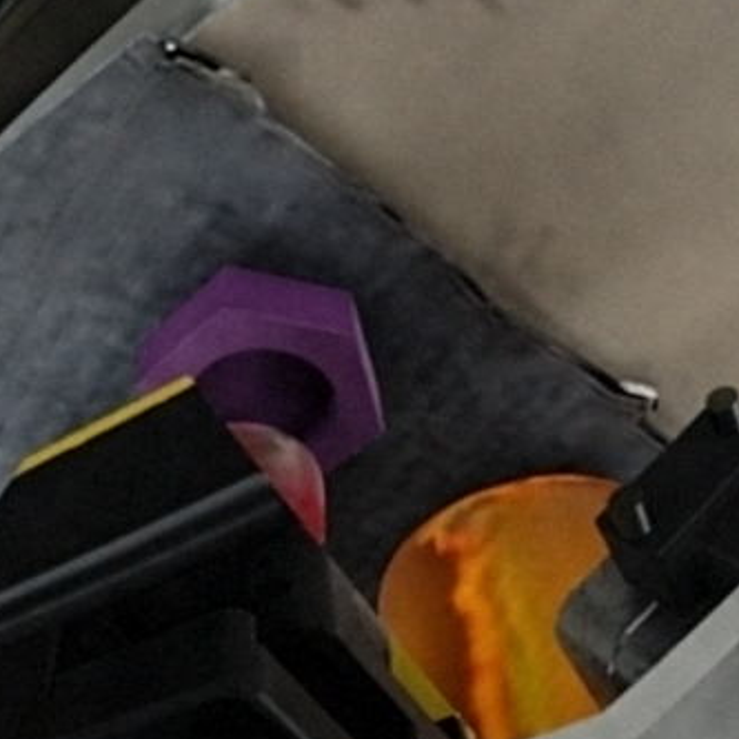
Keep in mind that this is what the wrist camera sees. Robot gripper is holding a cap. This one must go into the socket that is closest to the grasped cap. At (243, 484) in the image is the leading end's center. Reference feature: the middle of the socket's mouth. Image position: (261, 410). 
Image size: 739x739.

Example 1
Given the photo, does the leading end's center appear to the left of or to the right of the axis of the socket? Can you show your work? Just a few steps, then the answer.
Leading end at (243, 484), socket at (261, 410)
Gap along the axis ≈ 24.7 mm
Pushed straight in, it lands at (245, 407)
Its miss has a component of 16.6 px to the left
Scale that way ≈ 4.47 px/mm
Offset = 16.6 / 4.47 = 3.7 mm
Answer: left
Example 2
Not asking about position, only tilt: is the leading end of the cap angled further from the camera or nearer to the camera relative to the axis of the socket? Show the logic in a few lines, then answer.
If it were straight, the cap would be seen about 44° from end-on
It's seen about 38° from end-on
Its tail end leans 44 - 38 = 6° nearer to the camera, so its leading end points further from the camera
Answer: further
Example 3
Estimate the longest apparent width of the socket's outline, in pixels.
152 px
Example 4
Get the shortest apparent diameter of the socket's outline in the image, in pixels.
116 px
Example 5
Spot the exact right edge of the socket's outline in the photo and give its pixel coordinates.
(338, 411)
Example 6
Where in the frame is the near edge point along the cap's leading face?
(243, 419)
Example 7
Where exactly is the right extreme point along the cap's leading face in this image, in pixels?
(322, 485)
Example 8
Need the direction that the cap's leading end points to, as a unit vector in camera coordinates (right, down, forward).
[-0.03, -0.42, 0.91]
